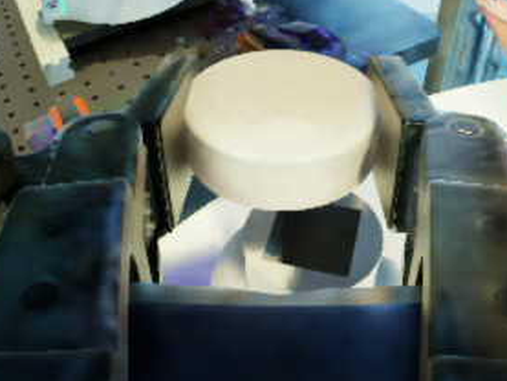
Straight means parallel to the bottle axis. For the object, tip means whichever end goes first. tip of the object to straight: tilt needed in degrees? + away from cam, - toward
+5.5°

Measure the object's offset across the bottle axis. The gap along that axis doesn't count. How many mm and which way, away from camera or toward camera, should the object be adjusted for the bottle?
2.6 mm toward the camera.

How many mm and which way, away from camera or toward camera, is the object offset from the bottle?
2.6 mm away from the camera.

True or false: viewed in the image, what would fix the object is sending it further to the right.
True

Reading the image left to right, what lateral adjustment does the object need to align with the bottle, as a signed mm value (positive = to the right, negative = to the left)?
+8.4 mm
